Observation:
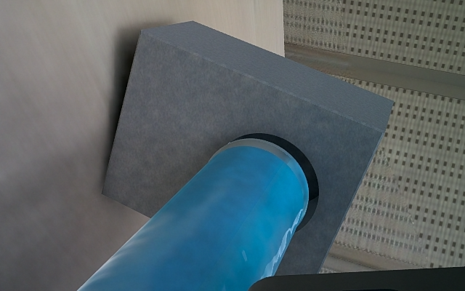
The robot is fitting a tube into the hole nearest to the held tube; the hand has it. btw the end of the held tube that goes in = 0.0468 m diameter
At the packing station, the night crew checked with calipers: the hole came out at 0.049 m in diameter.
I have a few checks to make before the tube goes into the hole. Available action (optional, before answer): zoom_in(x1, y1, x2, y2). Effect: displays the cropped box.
zoom_in(140, 1, 430, 291)
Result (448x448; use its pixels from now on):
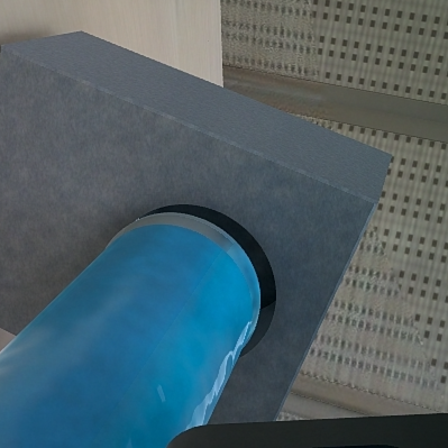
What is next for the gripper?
Swing the tube's tail end 3° up in the image, pivoting on its leading end. Move the tube 2.1 mm right. Then guide it straight in.
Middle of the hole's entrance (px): (190, 287)
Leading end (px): (179, 288)
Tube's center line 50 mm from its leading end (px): (115, 379)
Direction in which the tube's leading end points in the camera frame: [0.33, -0.34, 0.88]
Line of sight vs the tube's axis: 30°
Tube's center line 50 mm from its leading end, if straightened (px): (113, 368)
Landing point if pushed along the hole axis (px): (183, 285)
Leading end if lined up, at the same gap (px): (187, 291)
